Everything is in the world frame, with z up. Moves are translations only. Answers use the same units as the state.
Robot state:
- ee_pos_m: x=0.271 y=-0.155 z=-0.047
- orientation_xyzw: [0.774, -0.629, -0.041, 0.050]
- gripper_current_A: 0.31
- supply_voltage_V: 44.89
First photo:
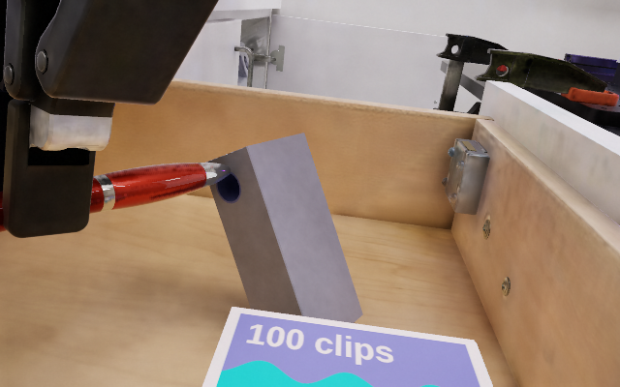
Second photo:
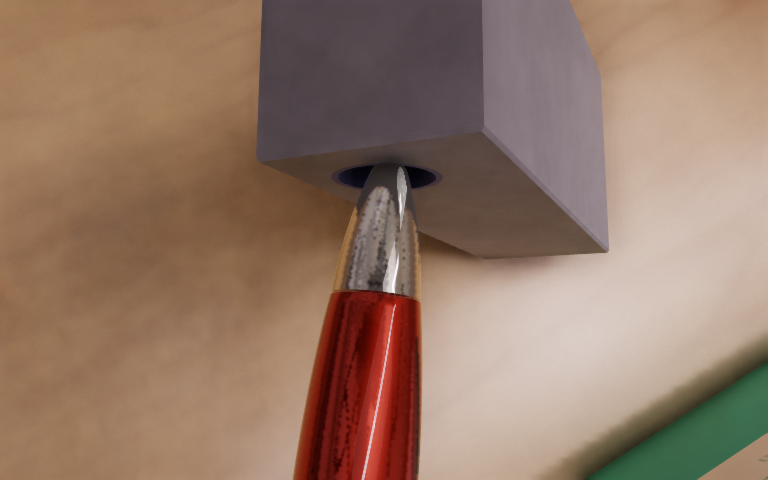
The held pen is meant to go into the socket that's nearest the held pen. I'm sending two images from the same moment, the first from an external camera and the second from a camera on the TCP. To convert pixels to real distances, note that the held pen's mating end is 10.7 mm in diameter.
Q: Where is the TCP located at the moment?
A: x=0.271 y=-0.155 z=-0.047
